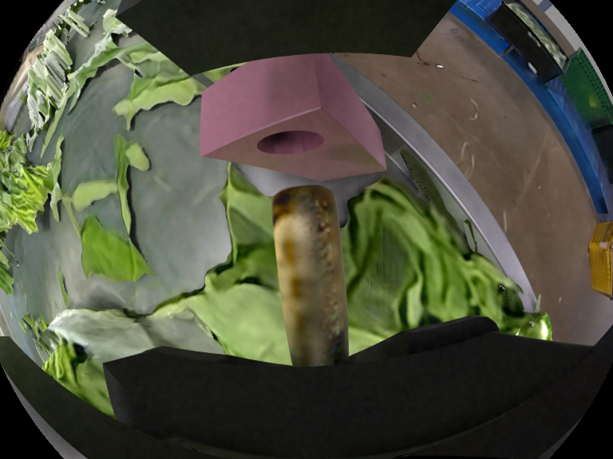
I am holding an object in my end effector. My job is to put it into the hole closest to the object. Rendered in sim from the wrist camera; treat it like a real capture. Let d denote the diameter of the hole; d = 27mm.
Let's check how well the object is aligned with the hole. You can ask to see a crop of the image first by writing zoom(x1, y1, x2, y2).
zoom(60, 10, 440, 390)
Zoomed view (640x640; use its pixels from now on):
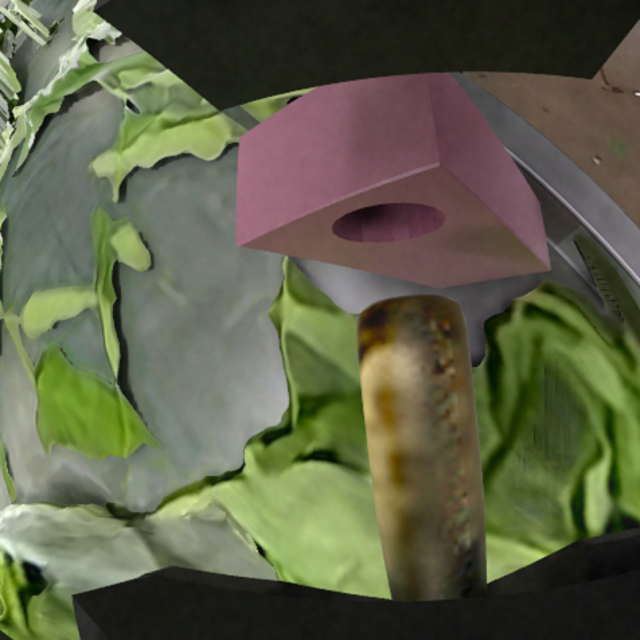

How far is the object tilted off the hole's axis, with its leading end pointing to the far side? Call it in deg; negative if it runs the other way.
5

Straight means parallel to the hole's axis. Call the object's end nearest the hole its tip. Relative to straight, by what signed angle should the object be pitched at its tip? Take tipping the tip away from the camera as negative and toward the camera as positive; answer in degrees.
+5°

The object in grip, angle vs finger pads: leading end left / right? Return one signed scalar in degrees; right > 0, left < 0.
-2

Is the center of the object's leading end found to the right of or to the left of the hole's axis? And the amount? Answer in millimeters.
right, 2.8 mm
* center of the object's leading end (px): (408, 304)
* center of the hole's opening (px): (388, 225)
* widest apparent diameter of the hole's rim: 115 px
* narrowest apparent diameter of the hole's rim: 38 px
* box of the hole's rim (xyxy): [331, 203, 445, 242]
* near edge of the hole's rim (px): (385, 203)
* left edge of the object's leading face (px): (358, 310)
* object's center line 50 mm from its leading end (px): (430, 514)

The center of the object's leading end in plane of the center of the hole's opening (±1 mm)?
no
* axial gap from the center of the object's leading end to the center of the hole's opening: 19.4 mm
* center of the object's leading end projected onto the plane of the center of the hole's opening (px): (400, 227)
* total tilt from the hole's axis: 5°
